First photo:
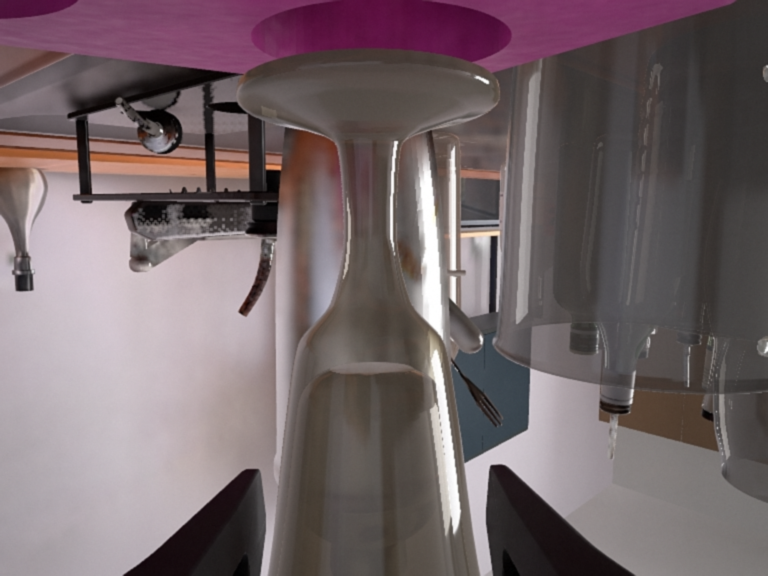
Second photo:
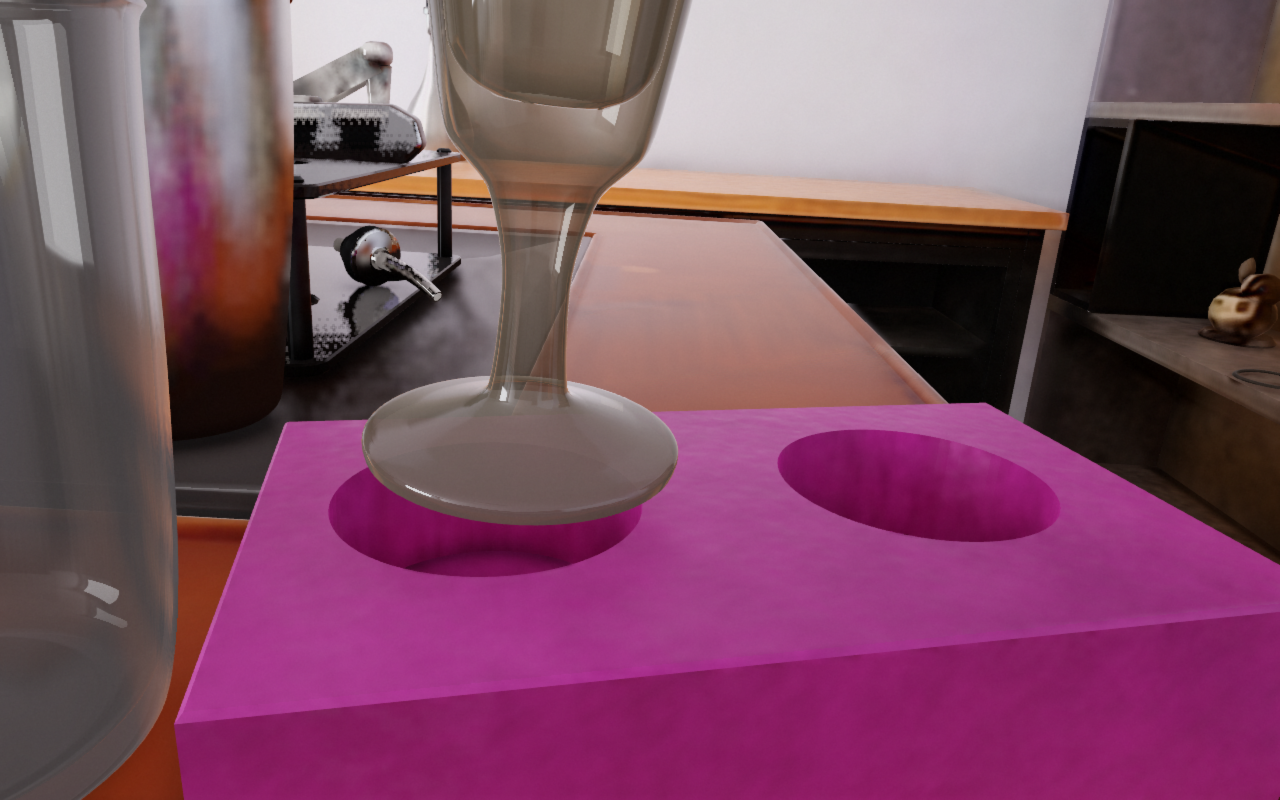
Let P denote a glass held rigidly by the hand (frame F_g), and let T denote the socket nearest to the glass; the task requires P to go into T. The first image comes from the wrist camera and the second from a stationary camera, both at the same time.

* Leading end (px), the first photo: x=368, y=92
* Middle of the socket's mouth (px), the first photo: x=381, y=43
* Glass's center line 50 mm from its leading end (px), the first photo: x=372, y=397
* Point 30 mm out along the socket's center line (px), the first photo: x=381, y=223
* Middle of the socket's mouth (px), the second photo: x=489, y=498
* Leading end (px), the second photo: x=523, y=447
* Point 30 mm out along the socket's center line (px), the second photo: x=490, y=287
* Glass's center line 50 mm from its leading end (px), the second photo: x=547, y=52
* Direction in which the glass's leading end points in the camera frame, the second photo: [-0.10, 0.92, 0.37]
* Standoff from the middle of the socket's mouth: 9 mm
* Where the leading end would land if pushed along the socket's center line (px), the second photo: x=522, y=506
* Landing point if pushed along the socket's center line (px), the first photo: x=368, y=35

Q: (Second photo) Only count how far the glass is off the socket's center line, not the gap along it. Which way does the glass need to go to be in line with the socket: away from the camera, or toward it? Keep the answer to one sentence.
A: It needs to go away from the camera.

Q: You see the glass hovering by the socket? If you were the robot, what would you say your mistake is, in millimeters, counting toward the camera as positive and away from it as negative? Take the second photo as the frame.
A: +2 mm

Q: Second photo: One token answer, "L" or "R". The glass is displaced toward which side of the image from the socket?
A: R

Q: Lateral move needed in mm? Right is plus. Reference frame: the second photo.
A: -4 mm

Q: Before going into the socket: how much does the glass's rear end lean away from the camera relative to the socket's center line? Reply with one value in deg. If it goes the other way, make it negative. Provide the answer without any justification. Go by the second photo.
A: -4

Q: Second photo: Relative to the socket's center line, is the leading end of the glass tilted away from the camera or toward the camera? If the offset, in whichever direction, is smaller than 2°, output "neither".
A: Away

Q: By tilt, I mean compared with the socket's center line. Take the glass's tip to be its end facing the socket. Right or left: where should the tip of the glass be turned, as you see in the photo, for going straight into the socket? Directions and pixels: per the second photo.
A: right

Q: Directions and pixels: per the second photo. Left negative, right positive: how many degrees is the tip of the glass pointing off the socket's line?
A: -2°
